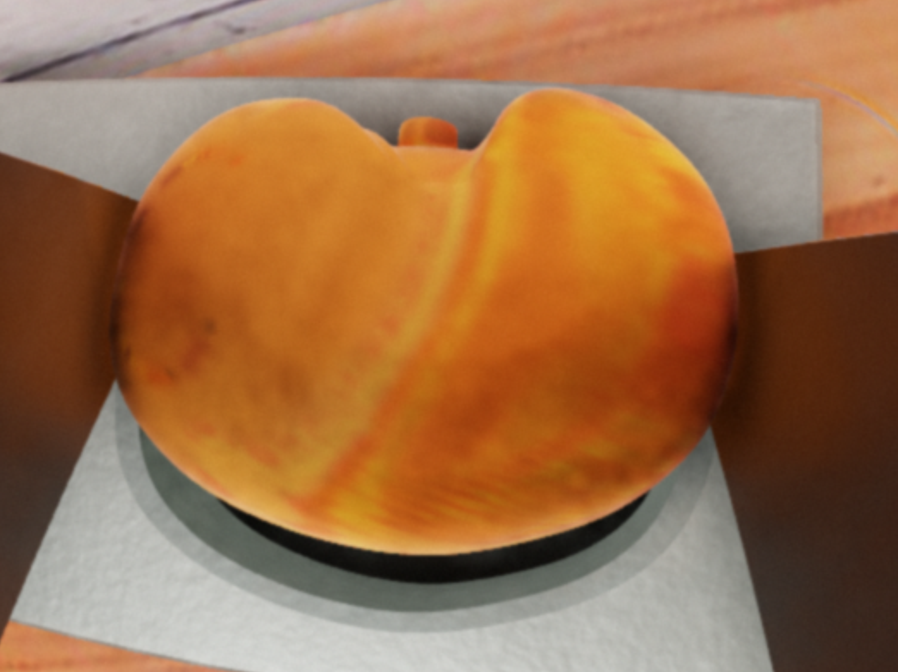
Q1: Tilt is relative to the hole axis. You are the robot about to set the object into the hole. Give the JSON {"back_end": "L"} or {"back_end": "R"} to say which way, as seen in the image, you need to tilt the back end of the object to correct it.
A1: {"back_end": "L"}

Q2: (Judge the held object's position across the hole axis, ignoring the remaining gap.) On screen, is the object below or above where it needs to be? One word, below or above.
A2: above

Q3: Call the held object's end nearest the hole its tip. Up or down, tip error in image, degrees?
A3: Down 9.3°

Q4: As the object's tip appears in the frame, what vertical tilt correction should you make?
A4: Tip tilted up

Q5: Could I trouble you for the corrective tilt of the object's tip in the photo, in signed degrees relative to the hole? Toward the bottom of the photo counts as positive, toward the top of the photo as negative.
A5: -9.3°

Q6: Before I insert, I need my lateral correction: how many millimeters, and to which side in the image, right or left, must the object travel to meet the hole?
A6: 4 mm, left
